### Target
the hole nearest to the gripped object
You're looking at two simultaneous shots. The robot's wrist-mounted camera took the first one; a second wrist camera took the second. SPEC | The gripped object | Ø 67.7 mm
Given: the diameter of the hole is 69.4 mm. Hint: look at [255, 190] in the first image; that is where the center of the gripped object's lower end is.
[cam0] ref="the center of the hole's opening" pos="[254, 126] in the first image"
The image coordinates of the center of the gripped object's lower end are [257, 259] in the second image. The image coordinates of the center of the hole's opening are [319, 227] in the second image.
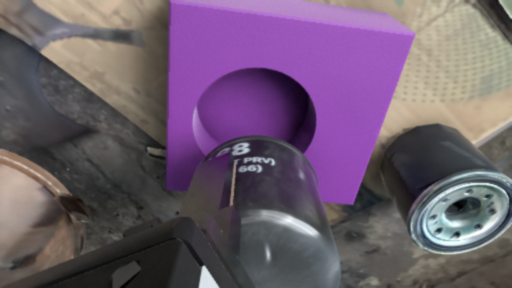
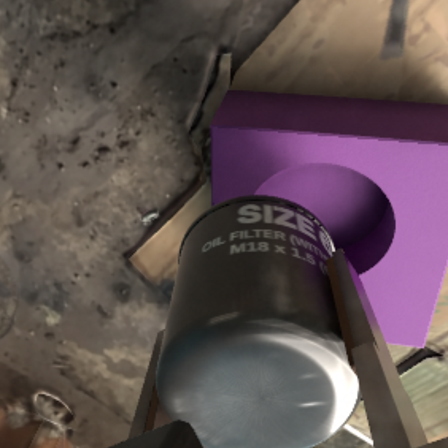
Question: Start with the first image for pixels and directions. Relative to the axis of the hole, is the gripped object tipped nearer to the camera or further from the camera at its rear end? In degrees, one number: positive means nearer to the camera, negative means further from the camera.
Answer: 8.1
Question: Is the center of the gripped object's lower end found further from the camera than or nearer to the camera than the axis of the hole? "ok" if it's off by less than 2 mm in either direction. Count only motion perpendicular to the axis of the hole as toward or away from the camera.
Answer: Further
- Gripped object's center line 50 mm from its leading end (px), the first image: [256, 252]
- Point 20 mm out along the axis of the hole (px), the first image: [256, 145]
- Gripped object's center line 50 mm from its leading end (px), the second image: [259, 350]
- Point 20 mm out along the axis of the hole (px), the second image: [318, 254]
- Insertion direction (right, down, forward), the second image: [0.14, -0.47, 0.87]
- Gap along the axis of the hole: 24.2 mm
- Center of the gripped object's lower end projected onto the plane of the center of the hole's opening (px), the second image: [263, 226]
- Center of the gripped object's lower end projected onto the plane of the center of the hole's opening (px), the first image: [253, 165]
